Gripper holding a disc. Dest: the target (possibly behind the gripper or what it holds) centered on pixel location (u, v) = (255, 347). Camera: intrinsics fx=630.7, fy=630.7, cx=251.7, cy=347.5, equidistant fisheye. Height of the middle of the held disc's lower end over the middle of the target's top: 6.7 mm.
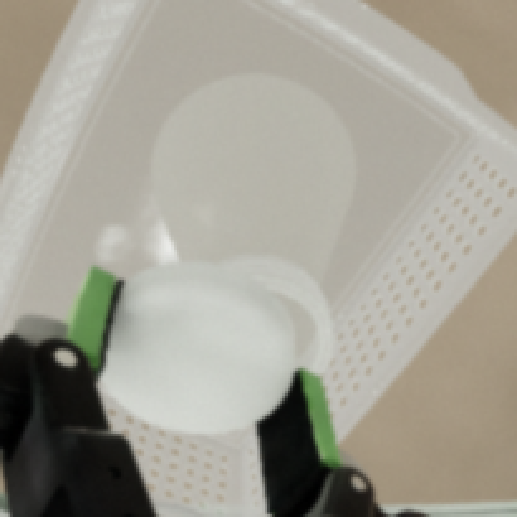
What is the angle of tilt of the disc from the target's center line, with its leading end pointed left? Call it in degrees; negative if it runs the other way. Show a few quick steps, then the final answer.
Leading end at [198, 337]
10 mm back along its center line: [194, 363]
If it were straight, that would be at [195, 358]
The difference has a component of 1.3 px left
At about 3.8 px/mm, that's 1.3 / 3.8 = 0.3 mm
Its rear end leans asin(0.3 / 10) = 2° that way, so its leading end points right
=> -2

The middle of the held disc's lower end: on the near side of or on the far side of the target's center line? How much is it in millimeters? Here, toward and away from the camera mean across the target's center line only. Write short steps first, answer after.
Leading end at [198, 337], target at [255, 347]
Gap along the axis ≈ 6.7 mm
Pushed straight on, it lands at [199, 324]
Its miss has a component of 19.8 px to the near side
Scale that way ≈ 2.93 px/mm
Offset = 19.8 / 2.93 = 6.8 mm
=> near side, 6.8 mm

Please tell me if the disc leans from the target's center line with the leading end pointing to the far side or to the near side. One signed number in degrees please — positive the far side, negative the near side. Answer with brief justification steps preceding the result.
If it were straight, the disc would be seen about 33° from end-on
It's seen about 44° from end-on
Its rear end leans 44 - 33 = 11° to the far side, so its leading end points to the near side
=> -11

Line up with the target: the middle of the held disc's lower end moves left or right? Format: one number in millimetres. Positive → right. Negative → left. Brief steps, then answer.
Leading end at [198, 337], target at [255, 347]
Gap along the axis ≈ 6.7 mm
Pushed straight on, it lands at [199, 324]
Its miss has a component of 57.3 px left
Scale that way ≈ 3.49 px/mm
Offset = 57.3 / 3.49 = 16.4 mm
=> 16.4
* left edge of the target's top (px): [176, 342]
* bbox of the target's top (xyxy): [177, 276, 334, 407]
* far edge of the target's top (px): [250, 408]
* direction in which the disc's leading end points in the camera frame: [0.04, -0.70, 0.72]
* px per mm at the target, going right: 3.5
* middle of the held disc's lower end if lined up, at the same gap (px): [256, 360]
